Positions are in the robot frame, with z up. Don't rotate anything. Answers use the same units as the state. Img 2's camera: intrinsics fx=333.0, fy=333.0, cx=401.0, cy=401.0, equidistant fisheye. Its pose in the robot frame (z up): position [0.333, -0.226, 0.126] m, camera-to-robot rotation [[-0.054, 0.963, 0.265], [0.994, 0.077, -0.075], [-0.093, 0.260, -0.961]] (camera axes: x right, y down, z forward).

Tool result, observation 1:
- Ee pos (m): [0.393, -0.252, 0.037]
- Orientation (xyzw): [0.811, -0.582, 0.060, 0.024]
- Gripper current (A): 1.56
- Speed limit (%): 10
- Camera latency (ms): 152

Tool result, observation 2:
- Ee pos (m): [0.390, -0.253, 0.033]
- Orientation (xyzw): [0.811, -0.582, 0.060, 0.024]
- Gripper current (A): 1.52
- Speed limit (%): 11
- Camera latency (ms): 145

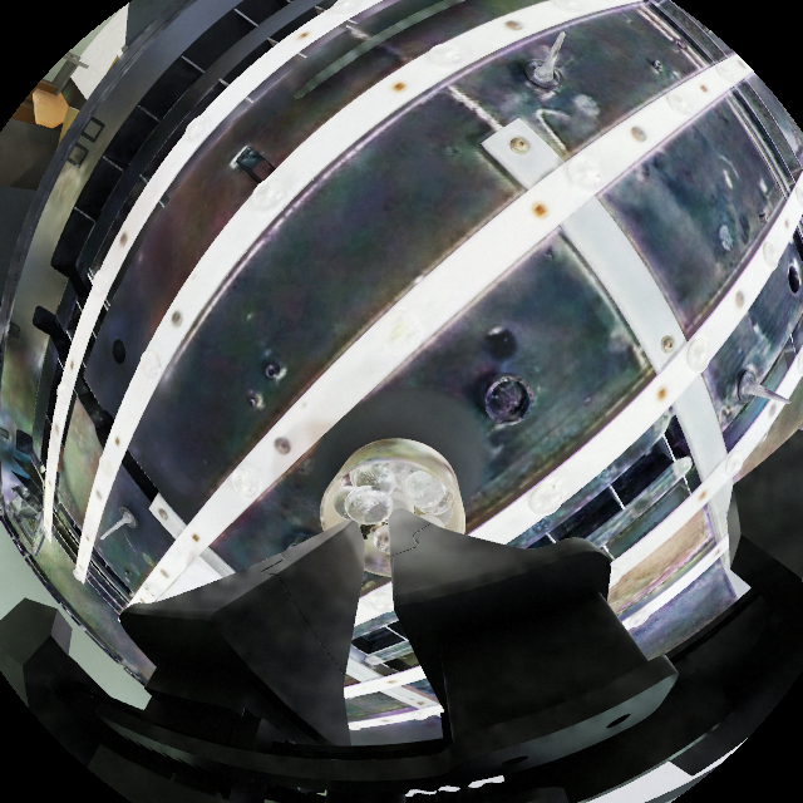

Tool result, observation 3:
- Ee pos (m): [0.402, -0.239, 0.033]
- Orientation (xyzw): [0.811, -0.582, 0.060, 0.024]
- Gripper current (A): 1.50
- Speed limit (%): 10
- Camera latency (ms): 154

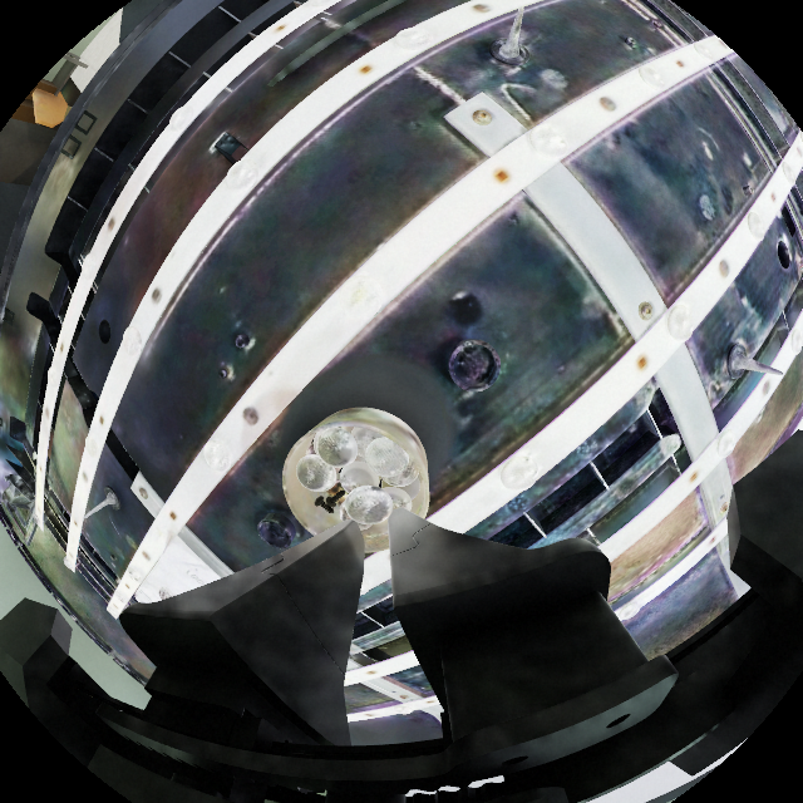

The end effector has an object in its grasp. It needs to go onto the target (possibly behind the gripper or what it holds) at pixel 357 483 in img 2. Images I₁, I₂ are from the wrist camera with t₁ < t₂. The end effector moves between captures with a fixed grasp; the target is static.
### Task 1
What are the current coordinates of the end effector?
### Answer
[0.402, -0.239, 0.033]
